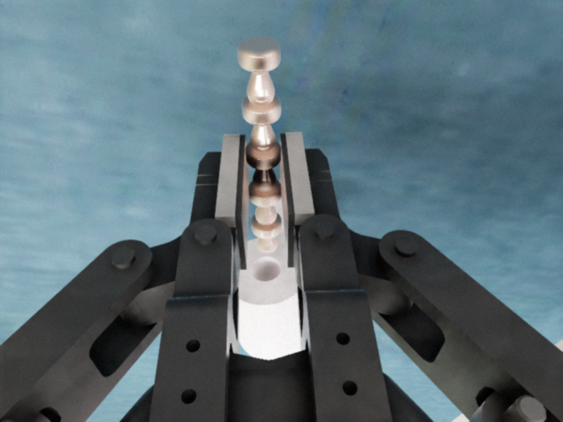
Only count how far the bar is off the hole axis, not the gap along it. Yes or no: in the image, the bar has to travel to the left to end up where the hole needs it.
Yes
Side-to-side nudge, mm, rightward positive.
-1.7 mm
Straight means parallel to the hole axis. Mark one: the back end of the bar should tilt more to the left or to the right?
left
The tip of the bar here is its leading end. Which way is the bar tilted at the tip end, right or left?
Left
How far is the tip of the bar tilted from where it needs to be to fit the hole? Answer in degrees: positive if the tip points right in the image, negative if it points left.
-3°
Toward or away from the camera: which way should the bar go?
Toward the camera
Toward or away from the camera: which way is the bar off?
Away from the camera
